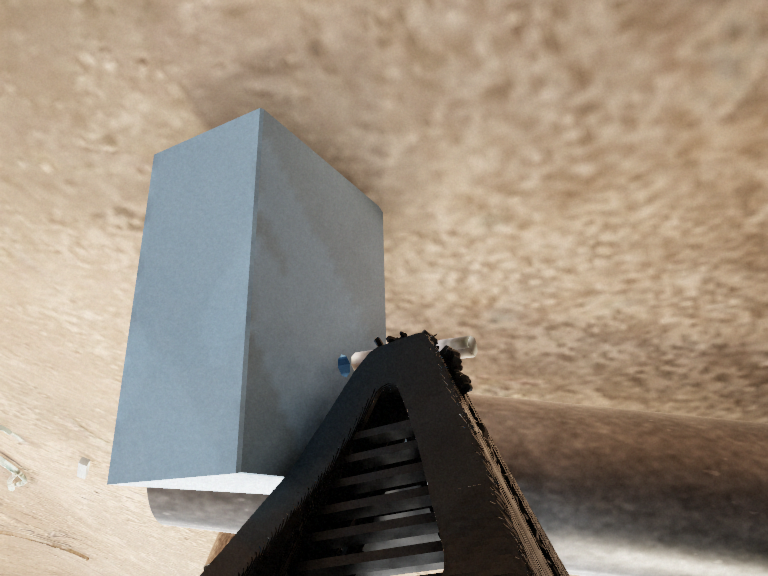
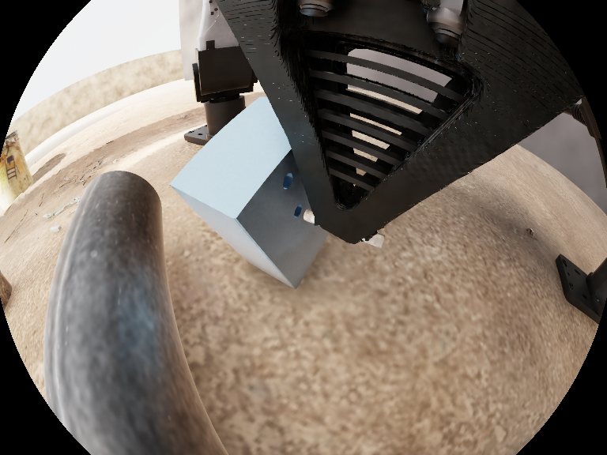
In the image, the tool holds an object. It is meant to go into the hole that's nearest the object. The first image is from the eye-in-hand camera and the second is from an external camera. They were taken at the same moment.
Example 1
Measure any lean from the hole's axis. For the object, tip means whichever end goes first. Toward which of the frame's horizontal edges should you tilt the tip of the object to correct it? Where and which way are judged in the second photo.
Toward the top edge
